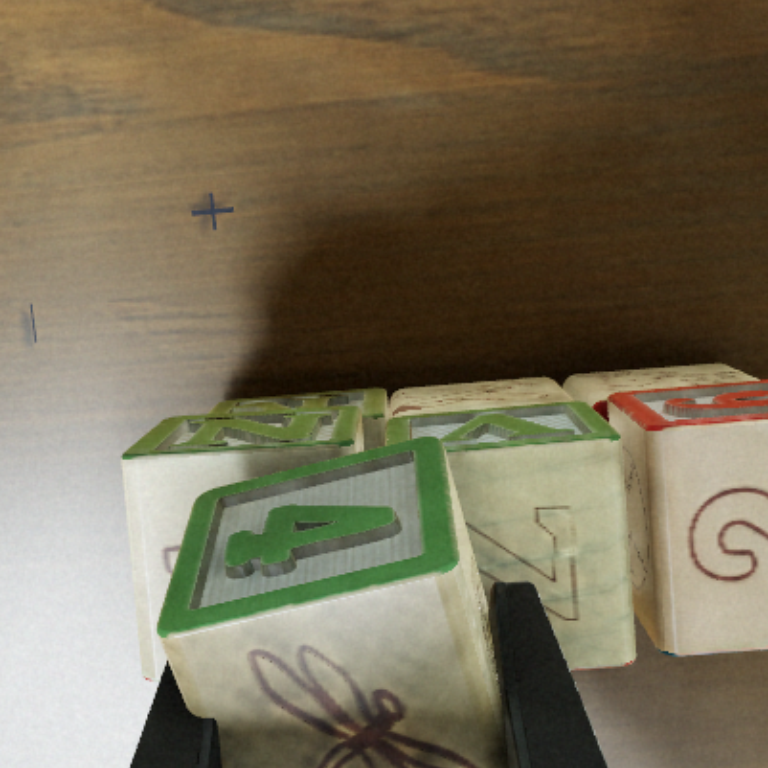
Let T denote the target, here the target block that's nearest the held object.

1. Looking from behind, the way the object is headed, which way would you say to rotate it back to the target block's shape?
Clockwise.
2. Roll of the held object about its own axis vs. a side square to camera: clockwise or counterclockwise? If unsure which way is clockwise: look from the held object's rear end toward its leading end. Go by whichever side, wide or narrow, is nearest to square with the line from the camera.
Counterclockwise
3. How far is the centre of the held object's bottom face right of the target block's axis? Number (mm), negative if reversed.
12.8
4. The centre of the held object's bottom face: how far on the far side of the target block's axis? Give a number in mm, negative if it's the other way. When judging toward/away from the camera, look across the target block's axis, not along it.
-5.2
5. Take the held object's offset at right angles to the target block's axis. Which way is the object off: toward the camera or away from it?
Toward the camera, 5.2 mm.
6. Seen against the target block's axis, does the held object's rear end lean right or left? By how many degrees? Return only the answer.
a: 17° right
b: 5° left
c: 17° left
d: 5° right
d
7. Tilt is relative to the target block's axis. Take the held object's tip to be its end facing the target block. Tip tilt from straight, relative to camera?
13° toward the camera.
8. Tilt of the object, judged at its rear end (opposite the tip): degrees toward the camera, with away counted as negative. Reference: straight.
-13°
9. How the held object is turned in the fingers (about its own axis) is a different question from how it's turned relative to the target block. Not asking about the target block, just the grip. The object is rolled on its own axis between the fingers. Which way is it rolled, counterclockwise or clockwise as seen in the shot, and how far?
Counterclockwise, 12°
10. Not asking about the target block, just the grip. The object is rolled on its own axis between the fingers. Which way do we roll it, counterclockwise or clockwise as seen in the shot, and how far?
Clockwise, 12°
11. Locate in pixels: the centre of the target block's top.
[244, 565]
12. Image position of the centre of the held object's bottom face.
[350, 568]
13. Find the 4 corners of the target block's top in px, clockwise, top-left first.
[119, 454], [350, 440], [366, 673], [142, 685]
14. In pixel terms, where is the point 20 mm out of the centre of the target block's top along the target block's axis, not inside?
[220, 619]
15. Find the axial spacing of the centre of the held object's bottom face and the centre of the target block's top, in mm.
5.5
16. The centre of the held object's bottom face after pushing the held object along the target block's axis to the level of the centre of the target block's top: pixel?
[352, 555]
